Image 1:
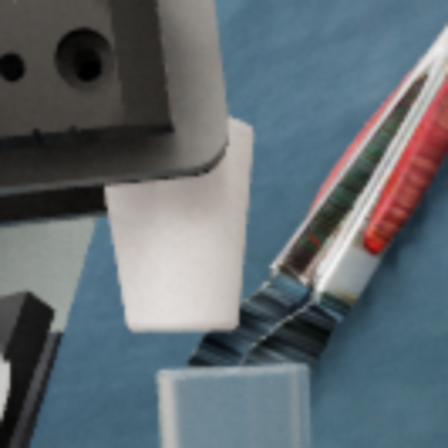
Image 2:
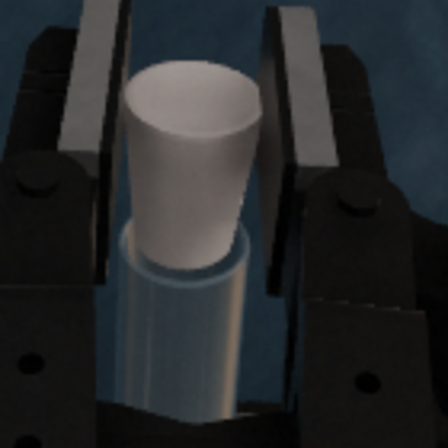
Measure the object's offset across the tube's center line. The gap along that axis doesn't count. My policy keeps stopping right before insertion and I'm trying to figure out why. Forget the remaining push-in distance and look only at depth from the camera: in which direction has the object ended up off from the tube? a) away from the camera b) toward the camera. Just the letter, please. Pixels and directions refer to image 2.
b
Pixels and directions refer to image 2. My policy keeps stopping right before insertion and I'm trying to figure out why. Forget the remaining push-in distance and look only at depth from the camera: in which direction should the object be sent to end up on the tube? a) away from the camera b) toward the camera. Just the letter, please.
a
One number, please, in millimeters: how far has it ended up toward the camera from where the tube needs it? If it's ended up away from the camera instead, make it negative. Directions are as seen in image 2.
+6.6 mm
